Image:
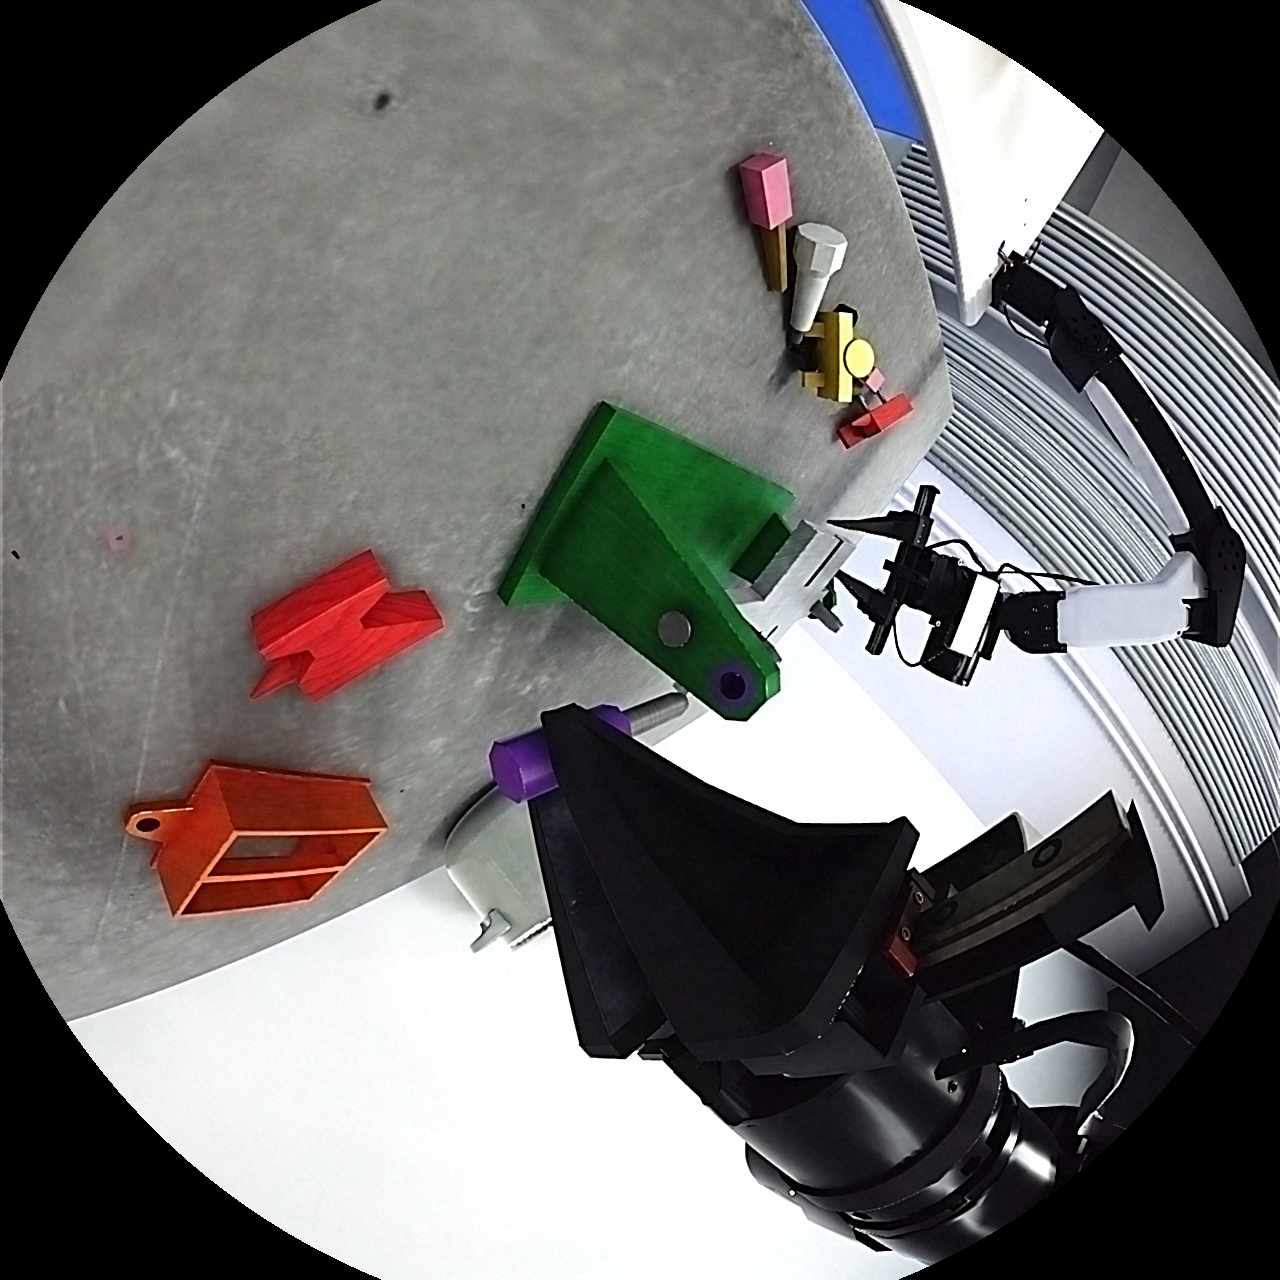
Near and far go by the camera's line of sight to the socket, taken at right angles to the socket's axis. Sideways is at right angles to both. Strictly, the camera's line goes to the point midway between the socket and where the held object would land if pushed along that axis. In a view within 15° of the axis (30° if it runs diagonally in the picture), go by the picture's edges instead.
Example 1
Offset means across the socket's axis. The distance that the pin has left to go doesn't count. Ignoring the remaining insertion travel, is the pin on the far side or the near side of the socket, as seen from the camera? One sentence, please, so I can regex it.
It is on the far side.

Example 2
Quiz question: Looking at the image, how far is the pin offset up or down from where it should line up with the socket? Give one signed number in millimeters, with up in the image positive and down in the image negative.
+2.7 mm

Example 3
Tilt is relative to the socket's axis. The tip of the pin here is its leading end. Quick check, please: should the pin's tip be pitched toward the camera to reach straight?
No

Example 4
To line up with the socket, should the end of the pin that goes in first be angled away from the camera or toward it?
away
